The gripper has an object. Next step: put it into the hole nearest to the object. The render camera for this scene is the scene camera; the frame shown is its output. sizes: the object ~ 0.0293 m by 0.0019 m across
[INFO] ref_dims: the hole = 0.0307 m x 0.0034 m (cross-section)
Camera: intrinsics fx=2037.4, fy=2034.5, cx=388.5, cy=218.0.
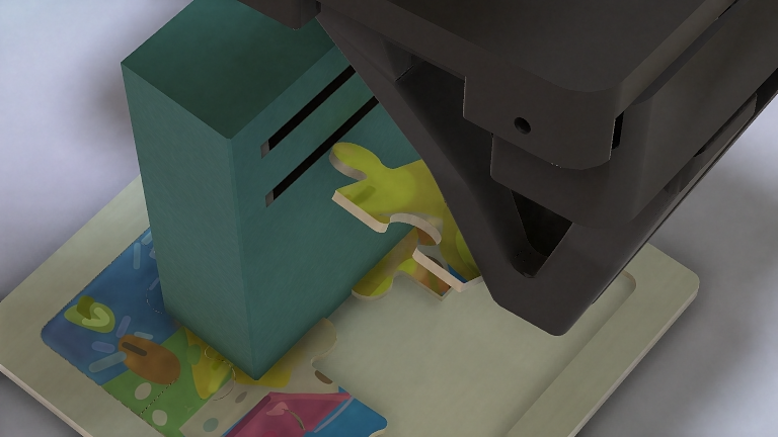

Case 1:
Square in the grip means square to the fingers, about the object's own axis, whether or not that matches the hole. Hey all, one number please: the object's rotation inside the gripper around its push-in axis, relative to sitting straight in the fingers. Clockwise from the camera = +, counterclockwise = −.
25°
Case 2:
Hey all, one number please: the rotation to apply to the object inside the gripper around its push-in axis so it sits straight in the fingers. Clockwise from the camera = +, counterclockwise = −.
-25°
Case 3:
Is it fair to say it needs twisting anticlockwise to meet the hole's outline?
Yes
